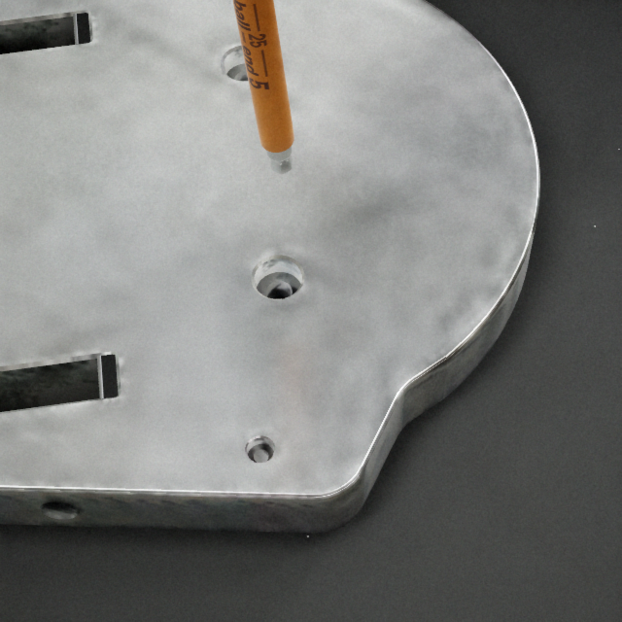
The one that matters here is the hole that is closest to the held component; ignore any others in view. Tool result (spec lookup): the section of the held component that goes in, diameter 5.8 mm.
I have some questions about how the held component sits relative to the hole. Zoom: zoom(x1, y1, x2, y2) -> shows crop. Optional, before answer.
zoom(130, 90, 450, 410)
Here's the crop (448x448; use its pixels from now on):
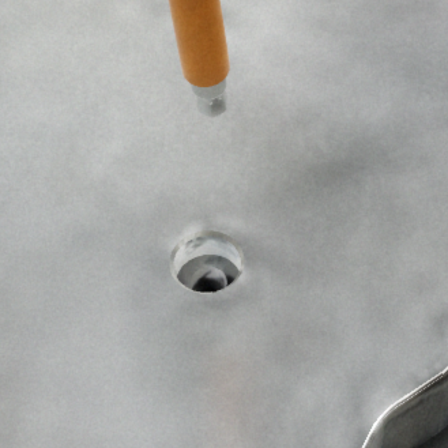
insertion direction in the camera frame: [0.03, 0.53, 0.85]
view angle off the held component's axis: 33.8°
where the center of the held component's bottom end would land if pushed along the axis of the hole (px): x=221, y=216
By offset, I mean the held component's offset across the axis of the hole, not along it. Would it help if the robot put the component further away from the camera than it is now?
No
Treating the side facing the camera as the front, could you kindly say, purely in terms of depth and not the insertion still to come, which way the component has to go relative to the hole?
Toward the front
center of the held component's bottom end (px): x=212, y=107
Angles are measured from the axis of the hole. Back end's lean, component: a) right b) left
b
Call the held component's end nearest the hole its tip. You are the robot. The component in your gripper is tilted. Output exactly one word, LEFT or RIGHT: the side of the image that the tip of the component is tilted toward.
RIGHT
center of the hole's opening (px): x=206, y=261
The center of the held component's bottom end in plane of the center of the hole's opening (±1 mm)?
no
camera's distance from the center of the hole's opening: 33.2 cm
